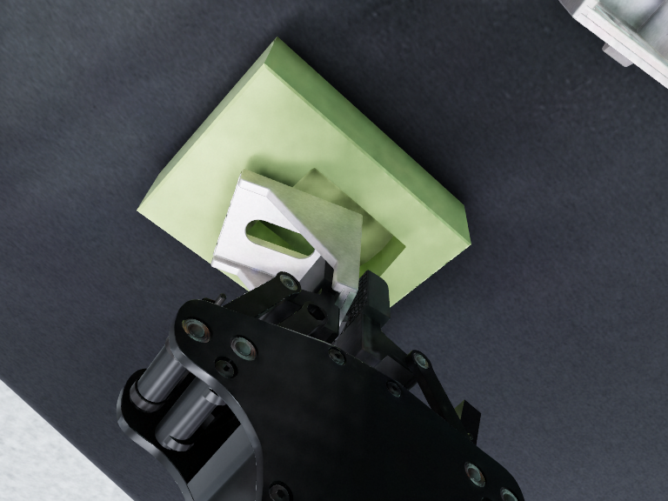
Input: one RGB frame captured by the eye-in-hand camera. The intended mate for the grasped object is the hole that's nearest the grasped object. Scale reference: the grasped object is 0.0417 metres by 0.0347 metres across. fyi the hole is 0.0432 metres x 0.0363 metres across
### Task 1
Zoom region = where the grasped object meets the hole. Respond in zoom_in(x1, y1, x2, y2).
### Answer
zoom_in(120, 10, 480, 370)
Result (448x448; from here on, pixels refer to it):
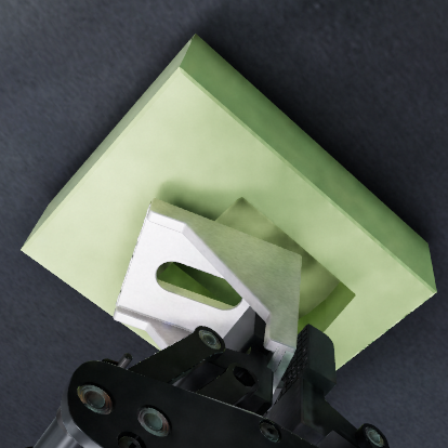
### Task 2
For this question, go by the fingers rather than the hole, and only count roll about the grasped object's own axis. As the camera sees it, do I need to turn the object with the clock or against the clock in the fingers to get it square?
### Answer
with
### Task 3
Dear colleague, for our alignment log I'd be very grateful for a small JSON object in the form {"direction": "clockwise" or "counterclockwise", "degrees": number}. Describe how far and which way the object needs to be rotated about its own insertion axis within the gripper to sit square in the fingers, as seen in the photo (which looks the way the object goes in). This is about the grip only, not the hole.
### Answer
{"direction": "clockwise", "degrees": 14}
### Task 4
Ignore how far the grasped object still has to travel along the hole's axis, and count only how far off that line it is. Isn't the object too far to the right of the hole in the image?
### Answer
No
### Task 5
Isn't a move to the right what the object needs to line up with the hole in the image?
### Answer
Yes
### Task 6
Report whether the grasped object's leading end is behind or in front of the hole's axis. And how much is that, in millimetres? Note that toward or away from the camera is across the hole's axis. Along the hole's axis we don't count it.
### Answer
3 mm in front
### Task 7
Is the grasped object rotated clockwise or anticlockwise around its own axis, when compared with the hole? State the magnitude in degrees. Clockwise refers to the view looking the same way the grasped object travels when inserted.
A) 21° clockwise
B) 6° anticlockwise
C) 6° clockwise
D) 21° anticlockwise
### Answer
D
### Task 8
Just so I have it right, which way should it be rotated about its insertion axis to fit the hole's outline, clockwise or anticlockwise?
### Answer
Clockwise
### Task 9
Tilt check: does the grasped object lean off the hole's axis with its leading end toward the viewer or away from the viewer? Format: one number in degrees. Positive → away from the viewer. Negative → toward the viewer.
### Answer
0
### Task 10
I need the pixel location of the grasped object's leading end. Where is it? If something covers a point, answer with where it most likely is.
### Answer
(210, 275)
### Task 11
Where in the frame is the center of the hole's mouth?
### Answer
(256, 291)
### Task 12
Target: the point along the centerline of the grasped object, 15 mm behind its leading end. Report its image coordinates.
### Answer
(202, 308)
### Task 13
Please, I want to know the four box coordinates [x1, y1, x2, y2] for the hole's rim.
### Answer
[150, 195, 364, 374]
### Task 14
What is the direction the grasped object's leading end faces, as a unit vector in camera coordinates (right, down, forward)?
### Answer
[0.07, -0.56, 0.83]
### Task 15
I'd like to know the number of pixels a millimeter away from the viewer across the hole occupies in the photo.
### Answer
3.2
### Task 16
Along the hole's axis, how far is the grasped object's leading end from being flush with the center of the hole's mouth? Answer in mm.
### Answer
2 mm
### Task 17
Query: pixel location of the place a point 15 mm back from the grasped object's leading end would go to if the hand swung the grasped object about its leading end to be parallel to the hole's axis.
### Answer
(202, 308)
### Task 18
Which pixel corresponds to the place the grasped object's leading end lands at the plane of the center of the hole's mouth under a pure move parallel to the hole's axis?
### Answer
(211, 271)
